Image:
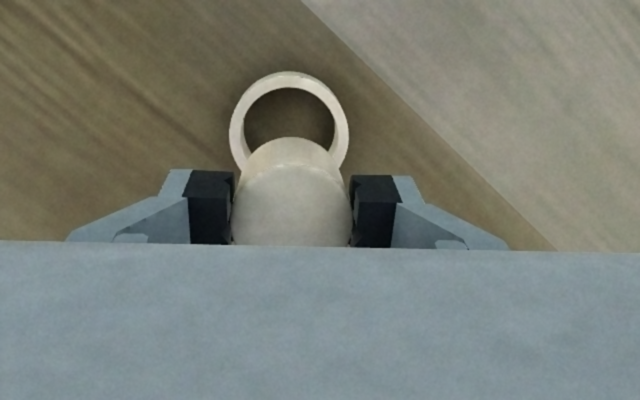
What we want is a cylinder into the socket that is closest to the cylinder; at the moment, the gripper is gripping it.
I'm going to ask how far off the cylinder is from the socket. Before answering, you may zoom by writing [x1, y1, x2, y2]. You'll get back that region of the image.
[160, 20, 410, 270]
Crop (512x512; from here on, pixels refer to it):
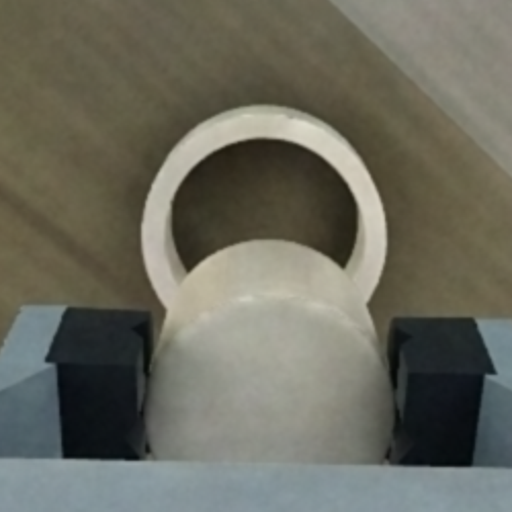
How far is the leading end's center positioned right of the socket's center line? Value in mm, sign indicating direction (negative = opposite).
0.6
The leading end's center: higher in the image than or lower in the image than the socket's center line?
lower
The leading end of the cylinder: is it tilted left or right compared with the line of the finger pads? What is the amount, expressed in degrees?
0°
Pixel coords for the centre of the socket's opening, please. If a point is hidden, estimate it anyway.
(264, 240)
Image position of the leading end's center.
(268, 340)
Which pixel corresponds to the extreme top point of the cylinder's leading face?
(266, 237)
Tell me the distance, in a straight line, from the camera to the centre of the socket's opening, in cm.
17.5 cm
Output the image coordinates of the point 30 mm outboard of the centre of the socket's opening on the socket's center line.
(262, 289)
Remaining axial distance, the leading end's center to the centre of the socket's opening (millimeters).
Can't tell exactly from nearly end-on: about 14 to 33 mm. A side view would help.
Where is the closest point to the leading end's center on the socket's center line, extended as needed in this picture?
(263, 287)
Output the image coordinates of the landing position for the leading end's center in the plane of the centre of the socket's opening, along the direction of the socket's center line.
(269, 285)
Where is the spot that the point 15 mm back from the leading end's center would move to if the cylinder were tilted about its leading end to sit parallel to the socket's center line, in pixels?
(268, 376)
